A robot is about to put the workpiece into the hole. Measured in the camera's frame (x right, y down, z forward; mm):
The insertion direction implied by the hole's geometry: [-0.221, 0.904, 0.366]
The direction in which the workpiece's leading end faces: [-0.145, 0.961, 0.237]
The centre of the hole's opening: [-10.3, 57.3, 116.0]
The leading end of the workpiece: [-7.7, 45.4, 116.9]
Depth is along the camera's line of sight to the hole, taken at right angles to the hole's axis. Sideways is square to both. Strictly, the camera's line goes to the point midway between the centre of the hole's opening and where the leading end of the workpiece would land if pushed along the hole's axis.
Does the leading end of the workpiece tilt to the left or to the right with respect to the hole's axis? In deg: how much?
Right, 5°

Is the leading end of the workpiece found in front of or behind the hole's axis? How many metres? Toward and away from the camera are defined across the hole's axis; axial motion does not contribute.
Behind, 0.0053 m

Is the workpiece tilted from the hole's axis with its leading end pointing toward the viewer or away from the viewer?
Toward
